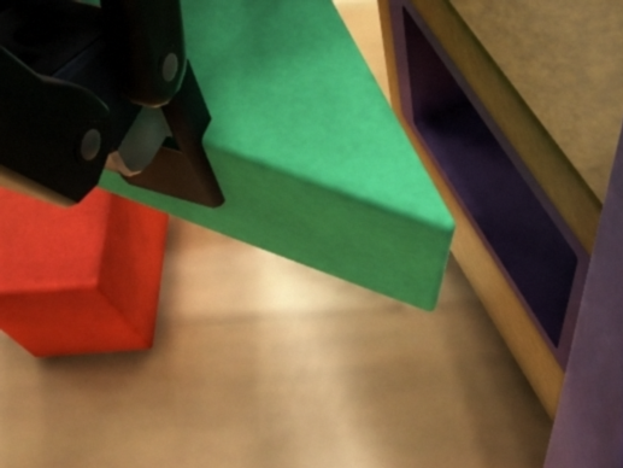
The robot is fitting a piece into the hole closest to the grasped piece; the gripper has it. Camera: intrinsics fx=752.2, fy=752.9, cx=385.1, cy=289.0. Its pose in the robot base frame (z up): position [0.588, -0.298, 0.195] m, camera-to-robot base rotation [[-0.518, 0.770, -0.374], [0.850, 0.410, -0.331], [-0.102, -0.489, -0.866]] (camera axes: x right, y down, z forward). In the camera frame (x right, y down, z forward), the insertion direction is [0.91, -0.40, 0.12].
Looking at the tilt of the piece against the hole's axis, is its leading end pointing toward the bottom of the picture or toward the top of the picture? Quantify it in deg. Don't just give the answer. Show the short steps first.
Leading end at (364, 117)
50 mm back along its center line: (121, 208)
If it were straight, that would be at (126, 215)
The difference has a component of 6.6 px toward the top of the picture
At about 5.42 px/mm, that's 6.6 / 5.42 = 1.2 mm
Its rear end leans asin(1.2 / 50) = 1° that way, so its leading end points toward the bottom of the picture
Answer: 1 deg down
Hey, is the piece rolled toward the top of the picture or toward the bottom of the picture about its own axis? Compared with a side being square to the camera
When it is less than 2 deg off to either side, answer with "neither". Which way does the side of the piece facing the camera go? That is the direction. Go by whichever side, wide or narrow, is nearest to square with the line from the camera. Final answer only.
up
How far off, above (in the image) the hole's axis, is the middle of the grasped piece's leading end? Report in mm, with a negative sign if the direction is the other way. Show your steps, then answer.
Leading end at (364, 117), hole at (479, 175)
Gap along the axis ≈ 22.2 mm
Pushed straight in, it lands at (464, 76)
Its miss has a component of 96.8 px toward the top of the picture
Scale that way ≈ 4.71 px/mm
Offset = 96.8 / 4.71 = 20.6 mm
Answer: 20.6
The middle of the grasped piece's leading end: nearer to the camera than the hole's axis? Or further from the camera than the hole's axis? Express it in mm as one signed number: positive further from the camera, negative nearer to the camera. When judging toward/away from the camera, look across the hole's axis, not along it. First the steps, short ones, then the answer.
Leading end at (364, 117), hole at (479, 175)
Gap along the axis ≈ 22.2 mm
Pushed straight in, it lands at (464, 76)
Its miss has a component of 22.5 px nearer to the camera
Scale that way ≈ 1.42 px/mm
Offset = 22.5 / 1.42 = 15.8 mm
Answer: -15.8
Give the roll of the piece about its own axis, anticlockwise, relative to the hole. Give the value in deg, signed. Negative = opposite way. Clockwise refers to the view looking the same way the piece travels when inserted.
-9
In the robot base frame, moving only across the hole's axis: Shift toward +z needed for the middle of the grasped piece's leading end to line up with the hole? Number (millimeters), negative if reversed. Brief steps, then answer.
Move toward the bottom of the picture ≈ 20.5 mm, along [0.45, 0.65, -0.61]
Move further from the camera ≈ 15.8 mm, along [-0.35, -0.51, -0.79]
z: 20.5 × -0.61 + 15.8 × -0.79 = -25.0 mm
Answer: -25.0
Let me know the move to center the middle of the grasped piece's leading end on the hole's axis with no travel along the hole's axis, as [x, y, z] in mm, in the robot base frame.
[3.7, 5.3, -25.1]
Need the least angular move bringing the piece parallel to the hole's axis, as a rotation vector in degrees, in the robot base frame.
[2, 3, -1]
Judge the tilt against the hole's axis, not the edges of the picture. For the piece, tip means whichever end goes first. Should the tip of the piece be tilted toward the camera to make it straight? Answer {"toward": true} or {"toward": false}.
{"toward": true}
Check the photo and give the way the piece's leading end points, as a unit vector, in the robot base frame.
[-0.83, 0.55, -0.06]
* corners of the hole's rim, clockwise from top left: (401, 2), (579, 255), (557, 350), (413, 123)
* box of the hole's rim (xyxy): [401, 2, 579, 350]
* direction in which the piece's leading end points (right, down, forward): [0.91, -0.38, 0.18]
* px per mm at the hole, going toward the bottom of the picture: 4.4
